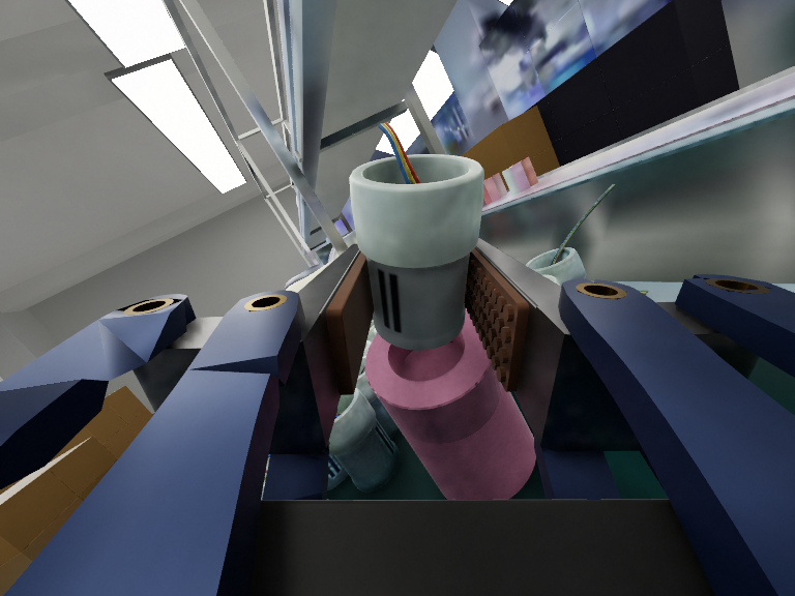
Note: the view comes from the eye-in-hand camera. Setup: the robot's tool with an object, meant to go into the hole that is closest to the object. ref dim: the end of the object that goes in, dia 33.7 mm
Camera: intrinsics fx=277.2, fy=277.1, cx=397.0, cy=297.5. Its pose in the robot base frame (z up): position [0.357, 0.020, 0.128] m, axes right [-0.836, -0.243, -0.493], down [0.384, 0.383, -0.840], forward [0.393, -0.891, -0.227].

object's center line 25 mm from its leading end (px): (417, 259)

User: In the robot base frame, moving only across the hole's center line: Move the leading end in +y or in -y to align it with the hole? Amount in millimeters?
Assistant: 3.7 mm -y
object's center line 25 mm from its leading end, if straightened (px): (396, 263)
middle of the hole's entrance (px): (425, 346)

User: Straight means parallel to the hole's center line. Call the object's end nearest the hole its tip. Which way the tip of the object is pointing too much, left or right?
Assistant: It points too much to the left.

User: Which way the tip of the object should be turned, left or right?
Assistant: It should be turned to the right.
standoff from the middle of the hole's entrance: 21.7 mm
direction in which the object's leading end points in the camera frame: [0.06, 0.79, 0.61]
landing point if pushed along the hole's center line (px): (432, 353)
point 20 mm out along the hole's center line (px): (411, 314)

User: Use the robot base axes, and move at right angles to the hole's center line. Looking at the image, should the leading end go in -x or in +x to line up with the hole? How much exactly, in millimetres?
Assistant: 3.2 mm +x

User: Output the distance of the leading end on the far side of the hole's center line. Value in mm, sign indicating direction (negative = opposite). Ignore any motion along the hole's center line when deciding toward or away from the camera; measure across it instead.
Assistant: -4.9

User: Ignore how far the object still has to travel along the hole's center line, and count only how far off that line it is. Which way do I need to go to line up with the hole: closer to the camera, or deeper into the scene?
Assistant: Deeper into the scene.

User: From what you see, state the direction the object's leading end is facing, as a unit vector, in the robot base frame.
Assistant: [0.49, -0.26, -0.83]

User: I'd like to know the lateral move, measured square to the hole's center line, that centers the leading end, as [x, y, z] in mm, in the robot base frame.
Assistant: [3.2, -3.7, 2.1]

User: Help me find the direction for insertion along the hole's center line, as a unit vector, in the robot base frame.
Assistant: [0.24, -0.32, -0.92]
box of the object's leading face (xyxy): [373, 290, 464, 351]
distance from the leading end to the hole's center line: 5.3 mm
